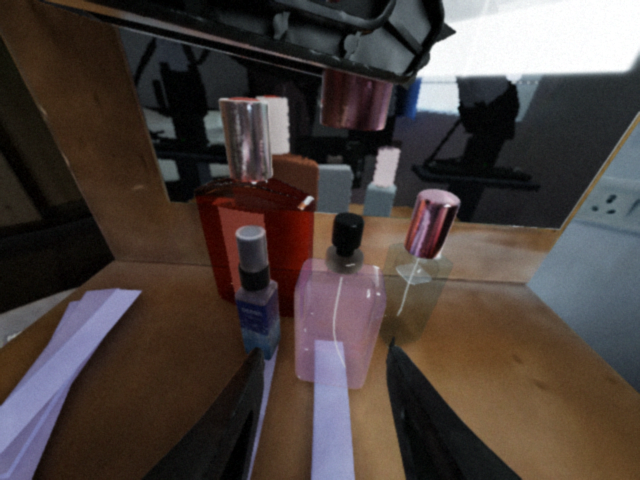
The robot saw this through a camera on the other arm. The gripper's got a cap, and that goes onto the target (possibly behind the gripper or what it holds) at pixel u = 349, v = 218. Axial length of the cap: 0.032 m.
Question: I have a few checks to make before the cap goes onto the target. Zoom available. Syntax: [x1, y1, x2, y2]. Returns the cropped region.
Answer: [270, 20, 510, 260]
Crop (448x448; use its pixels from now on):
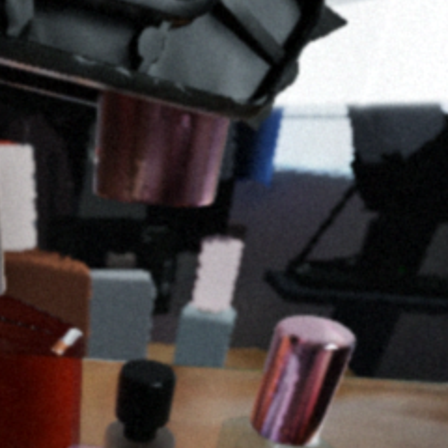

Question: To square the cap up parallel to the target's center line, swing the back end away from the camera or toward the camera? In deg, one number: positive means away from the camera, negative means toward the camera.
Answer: 1.4

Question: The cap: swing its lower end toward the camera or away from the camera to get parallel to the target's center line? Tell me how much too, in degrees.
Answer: 1.4° toward

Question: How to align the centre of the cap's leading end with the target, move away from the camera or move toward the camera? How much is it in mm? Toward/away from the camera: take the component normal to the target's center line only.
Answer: 0.9 mm away
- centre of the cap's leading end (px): (153, 196)
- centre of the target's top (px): (147, 370)
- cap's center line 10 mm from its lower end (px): (162, 120)
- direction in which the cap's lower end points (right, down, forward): [-0.06, 0.83, 0.55]
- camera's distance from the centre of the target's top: 8.8 cm
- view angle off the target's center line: 63.9°
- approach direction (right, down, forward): [-0.06, 0.85, 0.53]
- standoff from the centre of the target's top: 30.9 mm
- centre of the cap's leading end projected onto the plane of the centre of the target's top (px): (132, 370)
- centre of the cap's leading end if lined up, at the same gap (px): (171, 196)
